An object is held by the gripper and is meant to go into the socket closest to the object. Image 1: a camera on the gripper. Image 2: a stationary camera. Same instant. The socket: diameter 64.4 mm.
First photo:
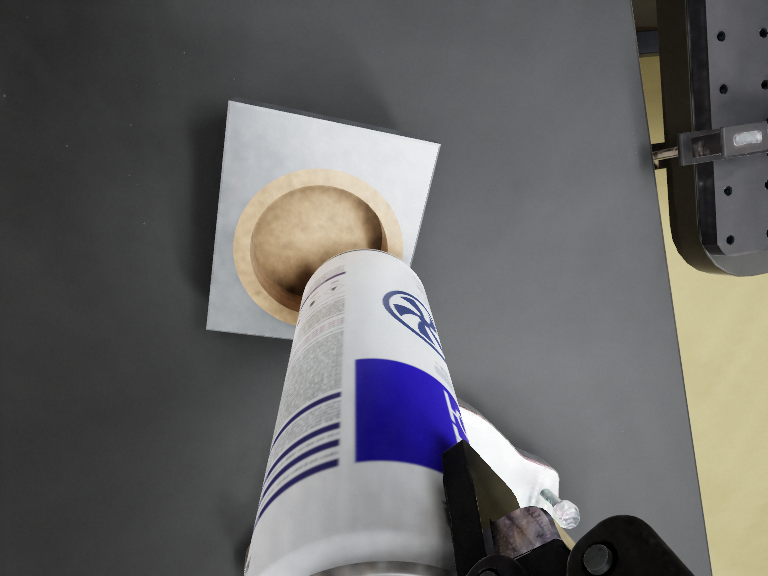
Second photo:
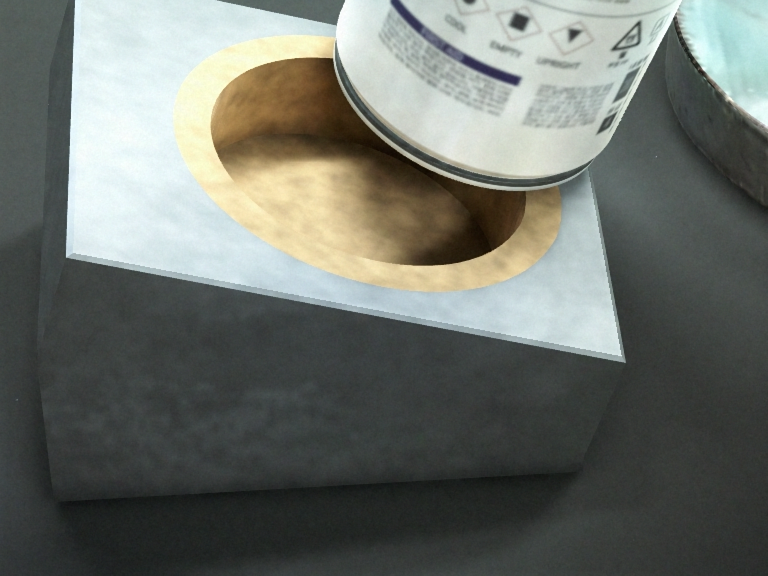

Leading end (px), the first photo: [364, 304]
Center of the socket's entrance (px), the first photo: [320, 253]
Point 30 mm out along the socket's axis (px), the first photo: [322, 277]
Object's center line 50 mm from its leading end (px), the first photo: [366, 358]
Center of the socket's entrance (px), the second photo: [369, 157]
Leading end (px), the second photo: [468, 91]
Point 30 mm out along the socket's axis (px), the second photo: [413, 35]
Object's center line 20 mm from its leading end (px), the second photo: [502, 18]
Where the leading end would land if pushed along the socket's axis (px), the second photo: [463, 103]
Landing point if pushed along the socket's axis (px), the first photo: [363, 301]
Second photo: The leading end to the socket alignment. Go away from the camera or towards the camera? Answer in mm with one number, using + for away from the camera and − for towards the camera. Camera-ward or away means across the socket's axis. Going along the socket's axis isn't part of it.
-30
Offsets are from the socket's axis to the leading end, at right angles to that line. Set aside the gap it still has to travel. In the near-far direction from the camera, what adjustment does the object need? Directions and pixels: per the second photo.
Move it nearer the camera.
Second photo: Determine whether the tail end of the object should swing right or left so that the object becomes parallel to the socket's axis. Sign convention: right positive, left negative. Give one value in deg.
-3.3
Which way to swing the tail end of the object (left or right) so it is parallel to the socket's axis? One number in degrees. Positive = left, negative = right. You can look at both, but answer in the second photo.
3.3
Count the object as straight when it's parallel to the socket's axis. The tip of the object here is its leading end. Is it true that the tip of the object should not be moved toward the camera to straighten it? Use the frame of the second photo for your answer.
No
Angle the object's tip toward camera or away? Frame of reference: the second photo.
toward
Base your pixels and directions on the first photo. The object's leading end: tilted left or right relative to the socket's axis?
Right
